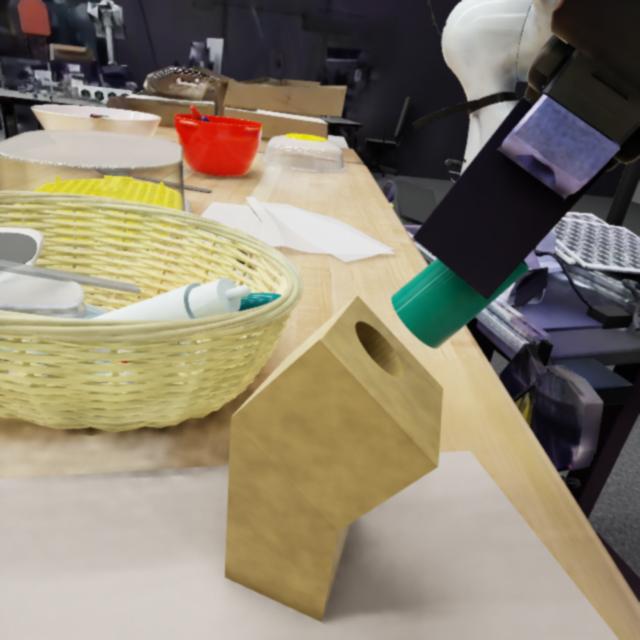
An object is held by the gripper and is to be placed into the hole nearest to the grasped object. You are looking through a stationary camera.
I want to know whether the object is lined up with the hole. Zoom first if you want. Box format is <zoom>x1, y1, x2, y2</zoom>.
<zoom>310, 210, 510, 410</zoom>
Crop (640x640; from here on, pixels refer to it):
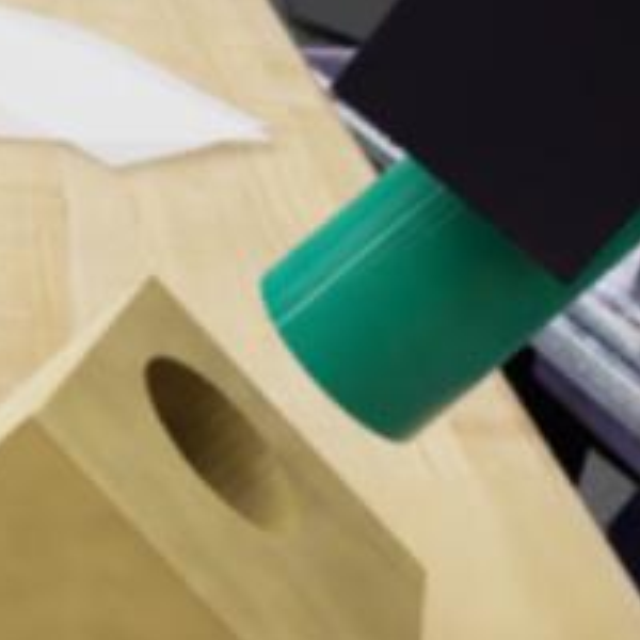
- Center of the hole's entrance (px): (223, 443)
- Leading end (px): (338, 355)
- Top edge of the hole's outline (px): (152, 357)
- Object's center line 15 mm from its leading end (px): (475, 239)
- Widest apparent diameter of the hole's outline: 224 px
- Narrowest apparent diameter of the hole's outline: 74 px
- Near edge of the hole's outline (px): (192, 468)

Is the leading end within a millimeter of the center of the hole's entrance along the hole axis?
No
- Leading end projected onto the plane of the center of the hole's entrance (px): (225, 447)
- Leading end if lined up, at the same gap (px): (335, 351)

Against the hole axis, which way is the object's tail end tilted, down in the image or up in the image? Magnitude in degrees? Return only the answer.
Up, 1.1 degrees

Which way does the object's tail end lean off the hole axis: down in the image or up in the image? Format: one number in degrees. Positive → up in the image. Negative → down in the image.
1.1

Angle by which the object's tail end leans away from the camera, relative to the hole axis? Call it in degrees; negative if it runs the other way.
-3.7

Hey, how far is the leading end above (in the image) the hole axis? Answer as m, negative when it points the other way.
0.000
